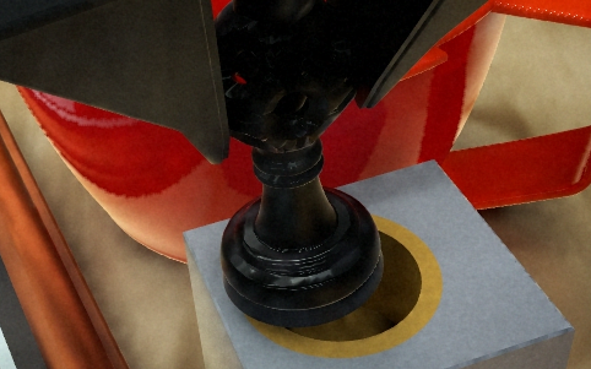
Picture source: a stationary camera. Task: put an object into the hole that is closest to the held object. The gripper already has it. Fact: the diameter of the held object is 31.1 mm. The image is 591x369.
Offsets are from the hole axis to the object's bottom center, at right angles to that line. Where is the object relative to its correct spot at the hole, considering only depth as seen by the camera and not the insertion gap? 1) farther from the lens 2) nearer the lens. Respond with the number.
1
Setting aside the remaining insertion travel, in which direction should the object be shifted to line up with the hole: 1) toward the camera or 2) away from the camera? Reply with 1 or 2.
1
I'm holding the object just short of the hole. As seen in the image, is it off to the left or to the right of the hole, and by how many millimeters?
To the left, 6.7 mm
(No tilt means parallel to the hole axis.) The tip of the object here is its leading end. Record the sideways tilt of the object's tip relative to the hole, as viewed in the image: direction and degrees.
Right, 4°
